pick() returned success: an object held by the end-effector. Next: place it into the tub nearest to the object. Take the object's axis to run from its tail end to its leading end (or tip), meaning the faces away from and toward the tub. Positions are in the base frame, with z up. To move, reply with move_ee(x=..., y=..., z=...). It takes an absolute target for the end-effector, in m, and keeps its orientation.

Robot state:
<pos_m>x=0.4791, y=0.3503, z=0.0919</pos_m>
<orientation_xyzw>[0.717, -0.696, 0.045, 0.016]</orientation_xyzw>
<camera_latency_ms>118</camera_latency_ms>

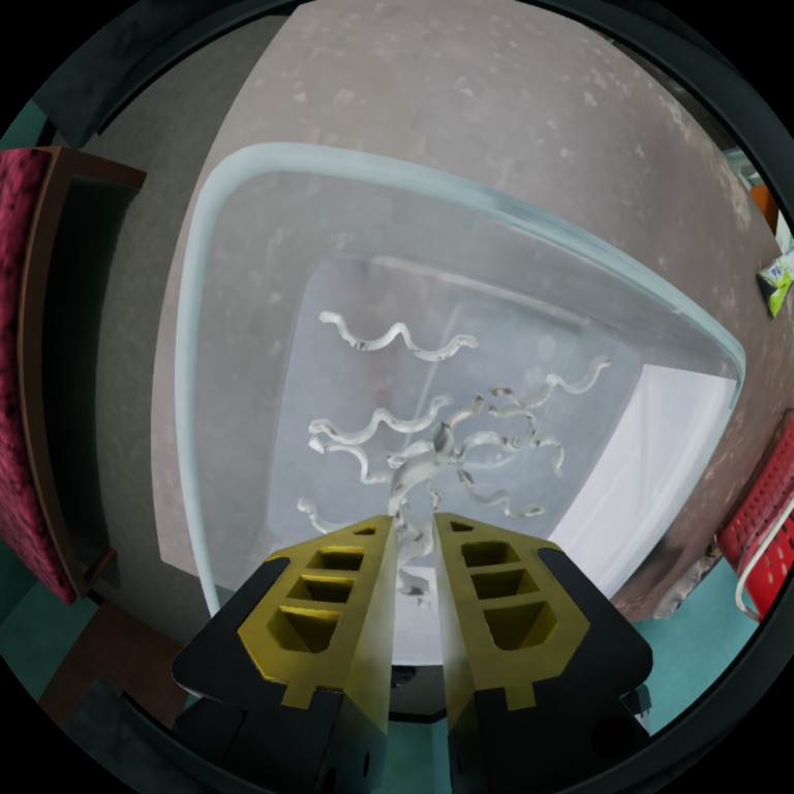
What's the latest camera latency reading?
118 ms
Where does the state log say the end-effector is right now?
x=0.4791, y=0.3503, z=0.0919
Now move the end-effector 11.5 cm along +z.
move_ee(x=0.4791, y=0.3503, z=0.2069)
